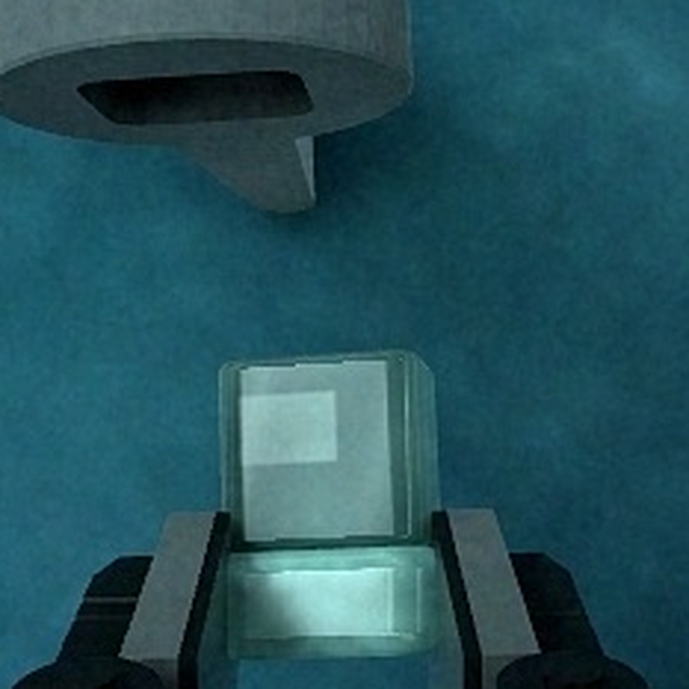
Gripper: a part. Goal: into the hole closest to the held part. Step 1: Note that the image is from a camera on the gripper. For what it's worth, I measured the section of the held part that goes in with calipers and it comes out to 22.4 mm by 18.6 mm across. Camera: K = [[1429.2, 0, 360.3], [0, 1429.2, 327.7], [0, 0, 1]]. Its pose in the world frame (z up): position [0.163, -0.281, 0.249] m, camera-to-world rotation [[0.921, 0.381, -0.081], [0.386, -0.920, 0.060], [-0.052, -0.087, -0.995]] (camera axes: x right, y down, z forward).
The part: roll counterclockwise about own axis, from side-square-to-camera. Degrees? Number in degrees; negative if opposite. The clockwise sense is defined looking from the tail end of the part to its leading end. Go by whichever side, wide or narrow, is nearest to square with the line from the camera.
+10.8
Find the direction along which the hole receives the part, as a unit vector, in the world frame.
[-0.43, 0.90, 0.00]
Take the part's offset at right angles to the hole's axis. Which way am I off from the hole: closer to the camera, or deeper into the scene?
Closer to the camera.
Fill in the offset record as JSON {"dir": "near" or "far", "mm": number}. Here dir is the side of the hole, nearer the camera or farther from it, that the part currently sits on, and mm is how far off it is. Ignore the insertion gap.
{"dir": "near", "mm": 3.0}
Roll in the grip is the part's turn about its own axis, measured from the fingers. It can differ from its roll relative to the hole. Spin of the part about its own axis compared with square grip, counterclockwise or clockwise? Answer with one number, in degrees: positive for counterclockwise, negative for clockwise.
+10.5
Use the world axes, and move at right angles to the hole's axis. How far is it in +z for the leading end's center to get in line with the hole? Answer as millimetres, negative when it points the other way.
-1.5
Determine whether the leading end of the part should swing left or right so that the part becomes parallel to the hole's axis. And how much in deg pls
0.8 degrees left
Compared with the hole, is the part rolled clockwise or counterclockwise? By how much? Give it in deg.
5.2 degrees counterclockwise
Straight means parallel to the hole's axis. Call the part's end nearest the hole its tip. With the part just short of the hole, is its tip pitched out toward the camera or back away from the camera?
Back away from the camera
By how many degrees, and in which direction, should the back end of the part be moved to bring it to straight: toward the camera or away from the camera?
5.6°, away from the camera
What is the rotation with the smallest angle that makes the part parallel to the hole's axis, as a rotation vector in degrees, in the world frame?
[5, 2, 0]
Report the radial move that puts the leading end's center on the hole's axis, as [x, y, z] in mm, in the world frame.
[-12.6, -5.9, -1.5]
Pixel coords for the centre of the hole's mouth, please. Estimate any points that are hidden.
(200, 100)
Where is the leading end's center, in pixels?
(329, 365)
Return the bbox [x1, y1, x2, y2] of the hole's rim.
[67, 68, 318, 127]
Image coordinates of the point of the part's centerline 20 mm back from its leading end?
(335, 543)
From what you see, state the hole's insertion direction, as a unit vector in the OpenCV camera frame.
[-0.04, -1.00, 0.09]
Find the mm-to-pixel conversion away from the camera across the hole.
2.2
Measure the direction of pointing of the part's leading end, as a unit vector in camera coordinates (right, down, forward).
[-0.04, -0.98, 0.19]
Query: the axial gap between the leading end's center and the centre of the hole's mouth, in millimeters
32.0
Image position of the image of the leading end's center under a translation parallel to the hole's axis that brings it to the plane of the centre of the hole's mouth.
(317, 90)
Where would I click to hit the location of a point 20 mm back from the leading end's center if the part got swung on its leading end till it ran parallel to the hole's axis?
(337, 543)
